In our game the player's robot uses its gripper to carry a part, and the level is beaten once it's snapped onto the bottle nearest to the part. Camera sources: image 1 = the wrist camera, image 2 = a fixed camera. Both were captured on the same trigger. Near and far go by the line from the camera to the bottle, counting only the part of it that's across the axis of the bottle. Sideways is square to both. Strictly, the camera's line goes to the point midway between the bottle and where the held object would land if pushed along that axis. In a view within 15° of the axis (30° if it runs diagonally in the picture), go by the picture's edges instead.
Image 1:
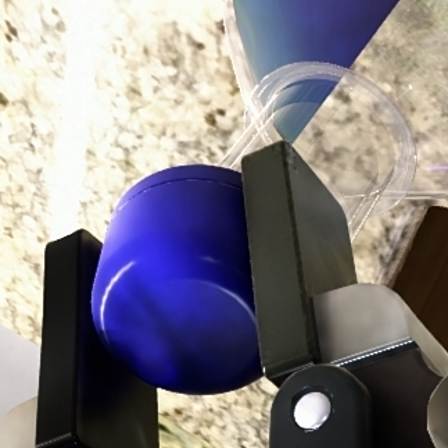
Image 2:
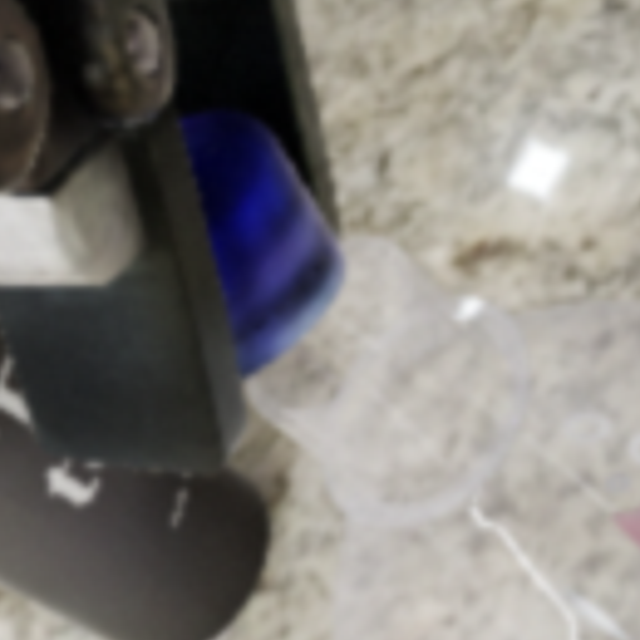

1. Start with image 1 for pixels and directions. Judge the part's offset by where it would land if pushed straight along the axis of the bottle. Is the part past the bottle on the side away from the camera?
Yes
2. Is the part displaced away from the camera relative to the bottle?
Yes
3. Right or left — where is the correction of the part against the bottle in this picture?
Right
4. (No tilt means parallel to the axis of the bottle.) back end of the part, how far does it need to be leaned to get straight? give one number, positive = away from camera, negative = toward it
+14.5°
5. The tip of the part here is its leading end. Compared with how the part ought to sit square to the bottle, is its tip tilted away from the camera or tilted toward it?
Away from the camera
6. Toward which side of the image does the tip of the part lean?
Left
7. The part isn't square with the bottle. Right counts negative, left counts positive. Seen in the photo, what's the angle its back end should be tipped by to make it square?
16.8°
